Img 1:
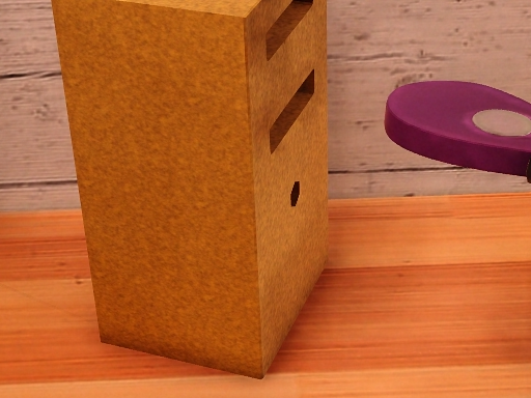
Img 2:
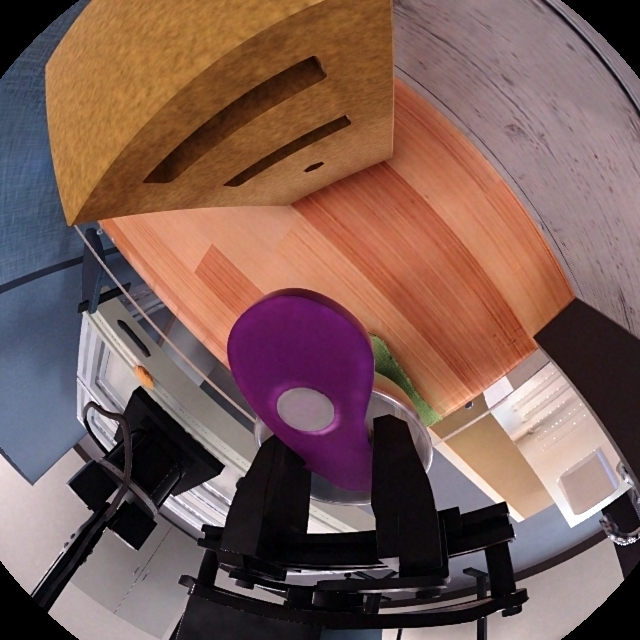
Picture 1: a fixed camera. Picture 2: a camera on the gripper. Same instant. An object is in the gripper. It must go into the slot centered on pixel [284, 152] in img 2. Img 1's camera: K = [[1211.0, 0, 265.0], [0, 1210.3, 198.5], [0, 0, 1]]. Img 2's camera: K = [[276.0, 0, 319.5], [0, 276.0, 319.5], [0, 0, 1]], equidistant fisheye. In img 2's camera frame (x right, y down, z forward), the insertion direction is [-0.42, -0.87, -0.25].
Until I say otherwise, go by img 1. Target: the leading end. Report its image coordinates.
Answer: [387, 106]

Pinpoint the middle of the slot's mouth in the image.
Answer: [293, 110]

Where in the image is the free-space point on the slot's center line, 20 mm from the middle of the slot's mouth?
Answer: [350, 119]

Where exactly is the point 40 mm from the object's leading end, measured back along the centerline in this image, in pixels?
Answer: [517, 132]

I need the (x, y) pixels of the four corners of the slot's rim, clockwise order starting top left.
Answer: [314, 67], [314, 93], [270, 156], [269, 129]

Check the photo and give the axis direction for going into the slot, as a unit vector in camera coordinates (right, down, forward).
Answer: [-0.93, -0.17, 0.31]

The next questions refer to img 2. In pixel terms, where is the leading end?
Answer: [265, 296]

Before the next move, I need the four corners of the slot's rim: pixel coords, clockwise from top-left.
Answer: [221, 185], [347, 113], [352, 124], [237, 187]

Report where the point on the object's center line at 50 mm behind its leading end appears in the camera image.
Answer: [335, 429]

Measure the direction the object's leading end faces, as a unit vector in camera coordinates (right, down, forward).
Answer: [-0.40, -0.87, -0.30]

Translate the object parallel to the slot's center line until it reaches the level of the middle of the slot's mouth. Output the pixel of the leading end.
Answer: [208, 175]

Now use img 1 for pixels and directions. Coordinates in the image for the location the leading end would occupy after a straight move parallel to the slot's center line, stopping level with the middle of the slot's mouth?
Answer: [273, 88]

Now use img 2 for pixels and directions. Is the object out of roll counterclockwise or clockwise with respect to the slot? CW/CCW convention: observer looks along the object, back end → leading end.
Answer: clockwise

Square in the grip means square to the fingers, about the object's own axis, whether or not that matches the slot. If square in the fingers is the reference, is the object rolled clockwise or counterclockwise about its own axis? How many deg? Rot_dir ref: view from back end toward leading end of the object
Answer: clockwise, 3 degrees

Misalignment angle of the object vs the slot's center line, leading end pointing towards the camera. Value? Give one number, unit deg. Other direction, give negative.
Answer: +3

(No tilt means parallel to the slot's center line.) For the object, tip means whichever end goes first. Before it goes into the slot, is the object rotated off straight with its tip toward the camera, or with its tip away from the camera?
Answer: It's rotated with its tip toward the camera.

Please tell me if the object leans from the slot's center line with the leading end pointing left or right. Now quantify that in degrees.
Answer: right, 1 degree

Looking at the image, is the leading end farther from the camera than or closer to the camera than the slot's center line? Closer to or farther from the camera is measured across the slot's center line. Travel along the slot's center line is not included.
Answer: closer

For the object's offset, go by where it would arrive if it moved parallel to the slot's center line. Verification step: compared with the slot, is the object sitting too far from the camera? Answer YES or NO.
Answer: NO

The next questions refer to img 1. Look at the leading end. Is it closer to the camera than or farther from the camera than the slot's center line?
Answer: closer

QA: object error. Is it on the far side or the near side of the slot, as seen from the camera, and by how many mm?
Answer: Near side, 23.9 mm
